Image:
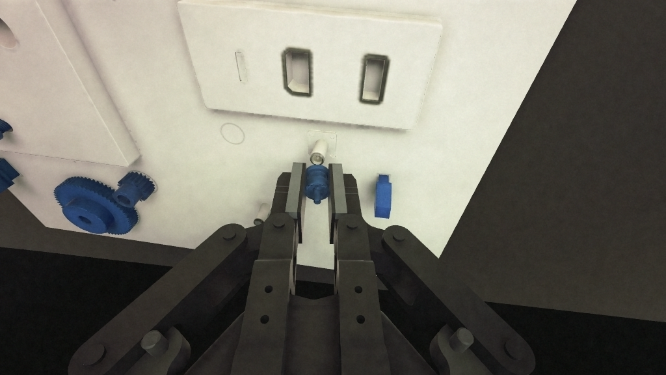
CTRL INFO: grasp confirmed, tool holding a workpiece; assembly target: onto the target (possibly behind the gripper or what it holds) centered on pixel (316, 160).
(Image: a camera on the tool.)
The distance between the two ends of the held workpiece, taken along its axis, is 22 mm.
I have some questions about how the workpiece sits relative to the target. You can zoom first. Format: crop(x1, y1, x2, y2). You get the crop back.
crop(260, 110, 360, 210)
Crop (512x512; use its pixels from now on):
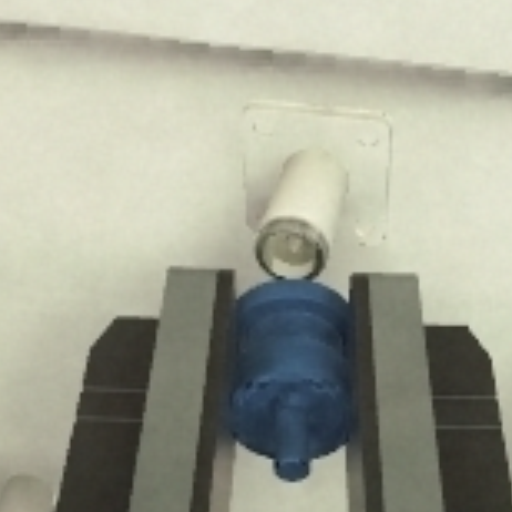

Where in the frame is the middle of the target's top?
(289, 255)

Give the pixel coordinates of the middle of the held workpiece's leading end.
(292, 322)

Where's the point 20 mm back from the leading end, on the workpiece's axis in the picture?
(290, 458)

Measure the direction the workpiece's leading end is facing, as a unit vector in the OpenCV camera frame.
[-0.03, -0.72, 0.70]

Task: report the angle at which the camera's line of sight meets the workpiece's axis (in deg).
43°

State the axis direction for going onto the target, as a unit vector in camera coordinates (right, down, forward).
[0.13, -0.66, 0.74]

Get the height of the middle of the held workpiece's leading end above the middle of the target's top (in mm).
7 mm

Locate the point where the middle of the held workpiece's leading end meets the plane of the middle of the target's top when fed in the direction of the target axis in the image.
(303, 281)

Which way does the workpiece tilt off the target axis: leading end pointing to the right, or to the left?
left

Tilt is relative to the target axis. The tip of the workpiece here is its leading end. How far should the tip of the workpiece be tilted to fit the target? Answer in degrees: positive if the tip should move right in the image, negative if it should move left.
+10°

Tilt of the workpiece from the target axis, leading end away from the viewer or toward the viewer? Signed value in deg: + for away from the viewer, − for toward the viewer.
-1

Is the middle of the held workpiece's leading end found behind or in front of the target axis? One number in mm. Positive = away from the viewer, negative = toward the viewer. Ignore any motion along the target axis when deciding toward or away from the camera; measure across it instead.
3

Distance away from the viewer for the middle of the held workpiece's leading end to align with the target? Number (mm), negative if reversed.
-3

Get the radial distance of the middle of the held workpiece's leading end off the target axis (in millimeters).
4 mm

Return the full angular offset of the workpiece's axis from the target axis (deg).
10°
